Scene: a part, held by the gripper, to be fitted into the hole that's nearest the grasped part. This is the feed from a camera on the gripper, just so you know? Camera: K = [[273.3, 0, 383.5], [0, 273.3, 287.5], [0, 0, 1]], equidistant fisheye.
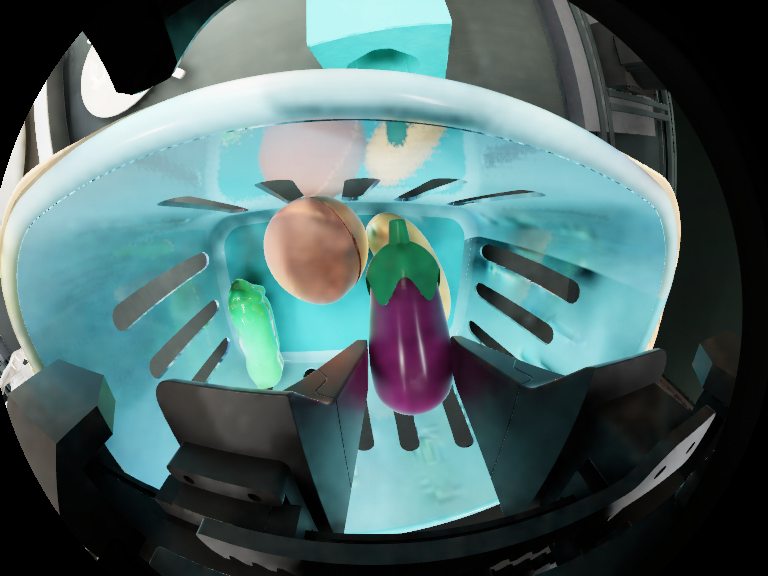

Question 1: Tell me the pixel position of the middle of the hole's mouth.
(383,69)
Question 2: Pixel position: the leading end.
(396,218)
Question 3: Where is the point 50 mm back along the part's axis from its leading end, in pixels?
(409,346)
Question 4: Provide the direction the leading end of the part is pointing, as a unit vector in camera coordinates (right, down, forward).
[-0.12, -0.97, -0.21]
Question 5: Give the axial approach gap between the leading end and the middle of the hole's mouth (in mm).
64.4 mm
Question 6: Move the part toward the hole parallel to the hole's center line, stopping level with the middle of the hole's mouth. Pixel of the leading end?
(376,68)
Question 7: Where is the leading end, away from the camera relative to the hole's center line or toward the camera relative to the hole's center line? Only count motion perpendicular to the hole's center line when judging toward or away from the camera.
Toward
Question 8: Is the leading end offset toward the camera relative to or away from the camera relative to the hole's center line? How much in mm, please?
Toward, 1.7 mm
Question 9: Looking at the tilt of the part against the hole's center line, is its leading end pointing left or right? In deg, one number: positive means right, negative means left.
0
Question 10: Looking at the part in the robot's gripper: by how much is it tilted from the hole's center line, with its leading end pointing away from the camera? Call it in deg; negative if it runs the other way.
-1
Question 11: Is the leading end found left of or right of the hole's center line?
Left
